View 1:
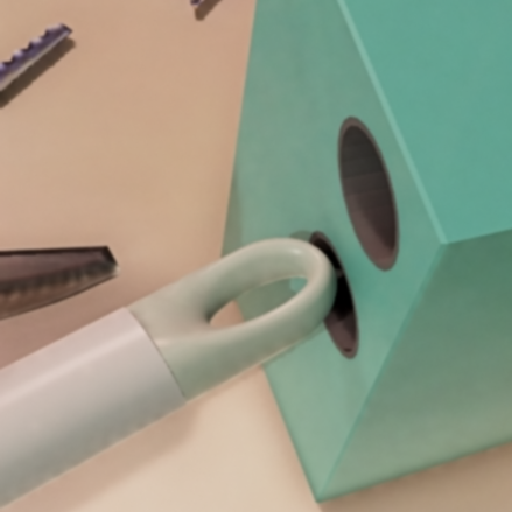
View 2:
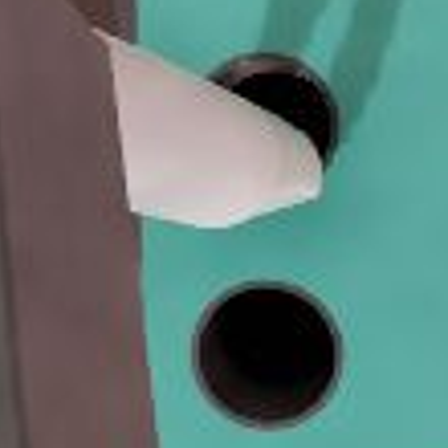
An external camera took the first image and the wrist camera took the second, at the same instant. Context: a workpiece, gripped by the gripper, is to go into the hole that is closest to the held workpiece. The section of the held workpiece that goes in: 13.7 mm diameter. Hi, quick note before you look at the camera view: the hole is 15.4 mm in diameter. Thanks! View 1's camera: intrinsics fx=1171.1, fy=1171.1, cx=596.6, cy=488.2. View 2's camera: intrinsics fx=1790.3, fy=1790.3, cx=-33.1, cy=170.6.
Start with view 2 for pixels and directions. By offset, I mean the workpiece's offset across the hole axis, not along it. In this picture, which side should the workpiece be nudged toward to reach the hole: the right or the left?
It should be nudged toward the left.

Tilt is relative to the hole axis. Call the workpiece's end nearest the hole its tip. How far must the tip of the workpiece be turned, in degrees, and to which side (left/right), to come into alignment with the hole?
13.0 degrees, left

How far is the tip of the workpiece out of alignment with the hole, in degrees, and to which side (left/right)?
13.0 degrees, right

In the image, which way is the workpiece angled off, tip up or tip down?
Tip down

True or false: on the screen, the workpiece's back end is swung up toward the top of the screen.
True

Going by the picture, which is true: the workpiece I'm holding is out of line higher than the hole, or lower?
lower

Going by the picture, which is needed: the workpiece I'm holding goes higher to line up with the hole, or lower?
higher
